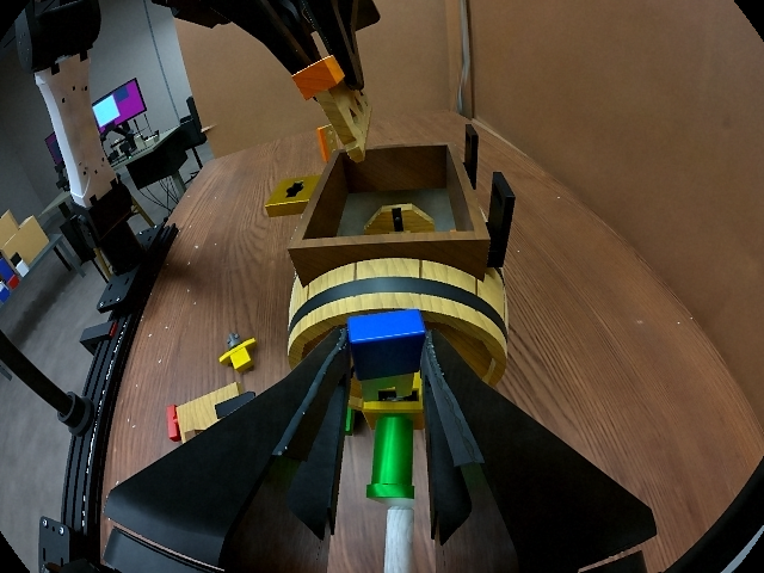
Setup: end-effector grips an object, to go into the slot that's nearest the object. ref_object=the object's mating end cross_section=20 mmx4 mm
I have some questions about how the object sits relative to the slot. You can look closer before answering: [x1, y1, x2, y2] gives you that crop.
[310, 300, 470, 460]
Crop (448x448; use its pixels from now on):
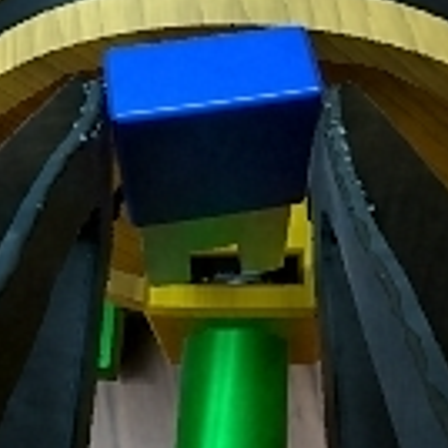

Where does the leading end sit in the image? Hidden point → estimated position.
(214, 273)

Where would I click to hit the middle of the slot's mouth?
(232, 267)

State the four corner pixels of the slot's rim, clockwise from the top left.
(166, 251), (300, 251), (300, 282), (163, 282)

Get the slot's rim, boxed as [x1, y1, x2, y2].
[163, 251, 300, 282]

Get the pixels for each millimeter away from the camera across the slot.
5.7

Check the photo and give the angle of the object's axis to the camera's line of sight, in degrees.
24 degrees

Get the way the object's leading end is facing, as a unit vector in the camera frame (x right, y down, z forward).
[0.02, 0.70, 0.71]

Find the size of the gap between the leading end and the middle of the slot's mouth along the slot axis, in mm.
5.8 mm

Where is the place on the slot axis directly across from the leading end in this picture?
(229, 252)

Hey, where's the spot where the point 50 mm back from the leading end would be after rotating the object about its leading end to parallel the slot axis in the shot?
(168, 78)

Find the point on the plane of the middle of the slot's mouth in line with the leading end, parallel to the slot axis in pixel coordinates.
(218, 288)

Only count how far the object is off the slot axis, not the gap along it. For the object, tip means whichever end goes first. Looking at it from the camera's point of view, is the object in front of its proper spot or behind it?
front

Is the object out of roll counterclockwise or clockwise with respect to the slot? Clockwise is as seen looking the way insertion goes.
counterclockwise

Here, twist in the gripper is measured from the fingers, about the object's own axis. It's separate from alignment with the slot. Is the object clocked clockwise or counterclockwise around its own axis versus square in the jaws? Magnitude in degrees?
counterclockwise, 11 degrees
